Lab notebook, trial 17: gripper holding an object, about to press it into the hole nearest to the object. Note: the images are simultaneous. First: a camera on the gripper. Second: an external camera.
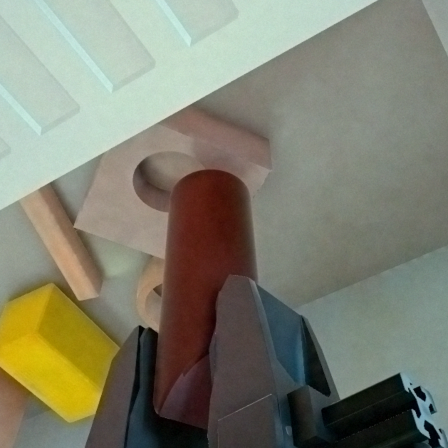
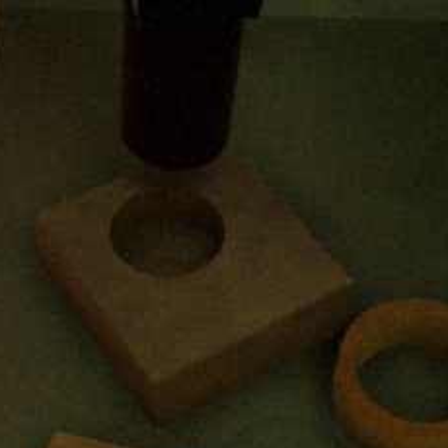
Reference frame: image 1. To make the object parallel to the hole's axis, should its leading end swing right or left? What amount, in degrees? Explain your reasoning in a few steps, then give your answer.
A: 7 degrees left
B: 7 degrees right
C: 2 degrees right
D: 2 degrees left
Leading end at (210, 199)
50 mm back along its center line: (211, 330)
If it were straight, that would be at (205, 322)
The difference has a component of 7.0 px right
At about 3.86 px/mm, that's 7.0 / 3.86 = 1.8 mm
Its rear end leans asin(1.8 / 50) = 2° that way, so its leading end points left
So: C

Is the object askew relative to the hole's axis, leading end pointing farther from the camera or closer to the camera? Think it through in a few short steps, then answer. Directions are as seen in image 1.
Leading end at (210, 199)
50 mm back along its center line: (211, 330)
If it were straight, that would be at (205, 322)
The difference has a component of 8.2 px farther from the camera
At about 2.61 px/mm, that's 8.2 / 2.61 = 3.1 mm
Its rear end leans asin(3.1 / 50) = 4° that way, so its leading end points closer to the camera
So: closer

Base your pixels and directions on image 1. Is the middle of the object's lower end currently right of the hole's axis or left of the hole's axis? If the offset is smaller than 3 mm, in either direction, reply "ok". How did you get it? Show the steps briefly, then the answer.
Leading end at (210, 199), hole at (171, 183)
Gap along the axis ≈ 18.7 mm
Pushed straight in, it lands at (211, 167)
Its miss has a component of 38.8 px right
Scale that way ≈ 2.73 px/mm
Offset = 38.8 / 2.73 = 14.2 mm
So: right

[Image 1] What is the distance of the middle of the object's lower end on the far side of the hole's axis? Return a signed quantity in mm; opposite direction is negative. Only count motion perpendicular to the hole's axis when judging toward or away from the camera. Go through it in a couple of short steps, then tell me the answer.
Image 1: leading end at (210, 199), hole at (171, 183)
Image 2: leading end at (174, 129), hole at (167, 230)
Let g be the gap along the axis, d the offset away from image 1's camera, and s the offset to the right in image 1
s ≈ 14.2 mm
In image 1 it looks 3.7 mm out along the axis: 0.61 g + 0.79 d - 0.04 s = 3.7
In image 2 it looks 24.6 mm out along the axis: 0.64 g - 0.5 d + 0.58 s = 24.6
Solving: g = 18.6 mm, d = -8.9 mm
So: -8.9
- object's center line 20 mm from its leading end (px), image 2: (179, 69)
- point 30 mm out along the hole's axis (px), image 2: (164, 146)
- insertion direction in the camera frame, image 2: [-0.11, 0.59, 0.80]
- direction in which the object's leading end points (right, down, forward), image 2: [-0.18, 0.58, 0.80]
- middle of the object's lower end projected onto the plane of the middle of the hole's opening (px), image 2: (176, 181)
